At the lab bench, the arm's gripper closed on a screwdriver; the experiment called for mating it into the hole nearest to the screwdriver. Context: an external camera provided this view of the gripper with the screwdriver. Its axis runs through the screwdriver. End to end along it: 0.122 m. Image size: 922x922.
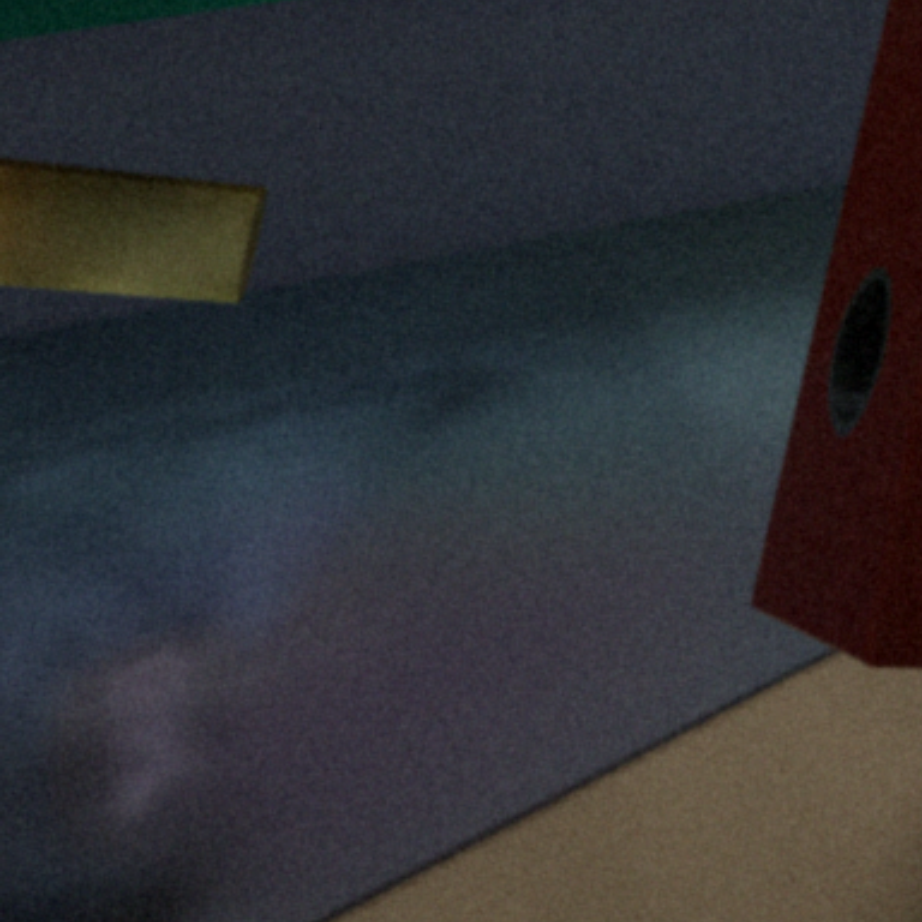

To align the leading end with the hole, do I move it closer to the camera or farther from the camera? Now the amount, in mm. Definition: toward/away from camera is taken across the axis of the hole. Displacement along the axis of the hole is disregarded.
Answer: 0.5 mm closer
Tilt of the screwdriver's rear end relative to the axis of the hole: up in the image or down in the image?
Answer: down
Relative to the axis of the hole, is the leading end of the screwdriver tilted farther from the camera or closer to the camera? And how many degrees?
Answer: 3° closer
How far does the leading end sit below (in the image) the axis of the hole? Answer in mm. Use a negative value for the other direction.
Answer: 0.1
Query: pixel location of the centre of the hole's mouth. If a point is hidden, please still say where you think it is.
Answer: [858, 350]
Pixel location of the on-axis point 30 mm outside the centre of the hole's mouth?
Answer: [393, 268]
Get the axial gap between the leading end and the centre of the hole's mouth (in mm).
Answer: 36.8
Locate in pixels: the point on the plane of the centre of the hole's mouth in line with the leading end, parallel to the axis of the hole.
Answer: [855, 350]
